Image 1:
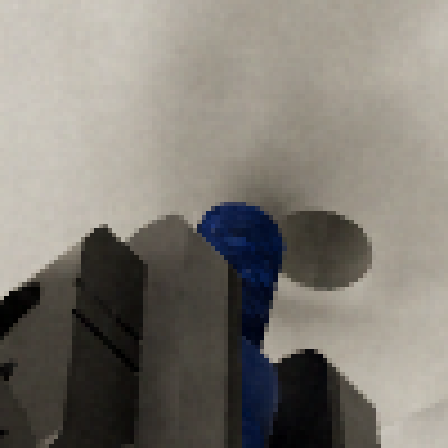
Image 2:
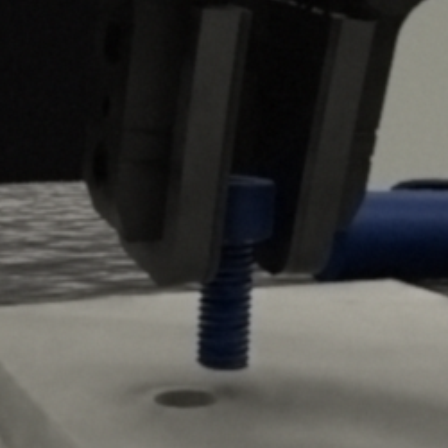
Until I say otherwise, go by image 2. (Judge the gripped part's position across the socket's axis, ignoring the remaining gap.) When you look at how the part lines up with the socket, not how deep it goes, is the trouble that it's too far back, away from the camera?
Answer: Yes
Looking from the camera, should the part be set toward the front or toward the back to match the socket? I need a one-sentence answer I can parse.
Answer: It should be set toward the front.
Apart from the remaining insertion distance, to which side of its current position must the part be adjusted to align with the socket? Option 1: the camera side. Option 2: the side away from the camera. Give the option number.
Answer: 1
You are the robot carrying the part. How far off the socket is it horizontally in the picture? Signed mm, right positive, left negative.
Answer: +5.2 mm
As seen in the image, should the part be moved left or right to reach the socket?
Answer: Left
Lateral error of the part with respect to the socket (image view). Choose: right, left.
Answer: Right
